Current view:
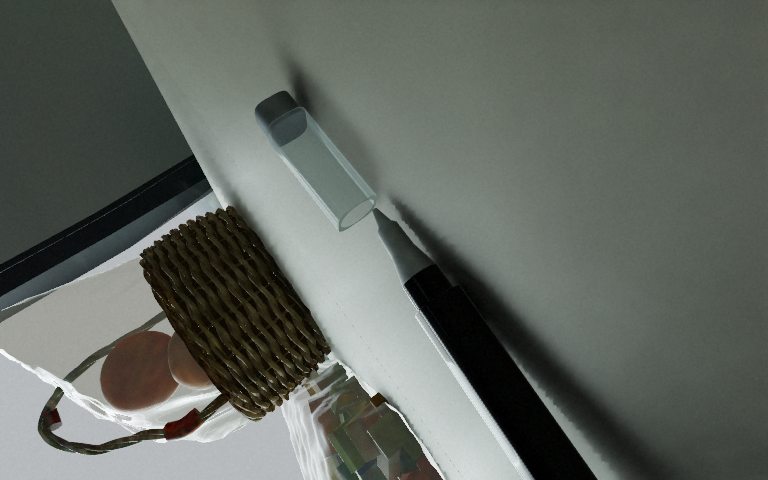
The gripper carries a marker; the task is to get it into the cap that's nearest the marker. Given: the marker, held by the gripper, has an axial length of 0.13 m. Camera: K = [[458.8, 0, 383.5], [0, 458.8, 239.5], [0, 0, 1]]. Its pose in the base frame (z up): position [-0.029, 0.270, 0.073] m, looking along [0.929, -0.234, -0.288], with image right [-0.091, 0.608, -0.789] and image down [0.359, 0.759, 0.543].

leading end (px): (373, 208)
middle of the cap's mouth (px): (357, 213)
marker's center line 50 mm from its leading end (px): (519, 421)
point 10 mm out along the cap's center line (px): (386, 248)
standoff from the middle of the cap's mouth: 1.9 mm
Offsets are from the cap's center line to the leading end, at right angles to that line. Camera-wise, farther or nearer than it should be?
Nearer
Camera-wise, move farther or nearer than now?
Farther
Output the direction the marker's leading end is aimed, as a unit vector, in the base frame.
[0.01, -1.00, -0.08]
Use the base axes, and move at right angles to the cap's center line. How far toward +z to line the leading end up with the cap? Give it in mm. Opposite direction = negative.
2.7
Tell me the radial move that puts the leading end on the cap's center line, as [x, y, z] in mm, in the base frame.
[2.6, 0.0, 2.7]
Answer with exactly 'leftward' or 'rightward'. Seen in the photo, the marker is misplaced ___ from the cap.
rightward
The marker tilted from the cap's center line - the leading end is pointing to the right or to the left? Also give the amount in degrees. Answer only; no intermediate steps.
right, 5°
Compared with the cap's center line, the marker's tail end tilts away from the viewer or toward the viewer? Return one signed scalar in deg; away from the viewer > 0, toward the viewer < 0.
-2
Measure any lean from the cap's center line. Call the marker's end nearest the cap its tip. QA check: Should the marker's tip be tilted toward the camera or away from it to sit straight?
The tip should be tilted 2° toward the camera.
